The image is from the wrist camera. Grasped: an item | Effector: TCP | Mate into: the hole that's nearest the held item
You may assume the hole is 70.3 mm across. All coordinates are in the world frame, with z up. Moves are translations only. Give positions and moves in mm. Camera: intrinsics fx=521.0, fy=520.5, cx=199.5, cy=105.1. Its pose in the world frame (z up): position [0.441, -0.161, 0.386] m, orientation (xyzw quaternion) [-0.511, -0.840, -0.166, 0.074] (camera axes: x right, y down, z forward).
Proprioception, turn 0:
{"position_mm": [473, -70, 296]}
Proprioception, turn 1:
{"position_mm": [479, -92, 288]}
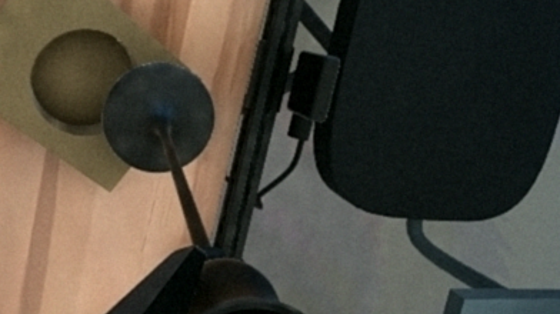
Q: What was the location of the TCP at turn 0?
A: [473, -70, 296]
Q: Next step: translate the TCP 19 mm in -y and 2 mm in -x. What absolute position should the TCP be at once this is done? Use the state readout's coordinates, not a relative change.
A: [477, -111, 288]
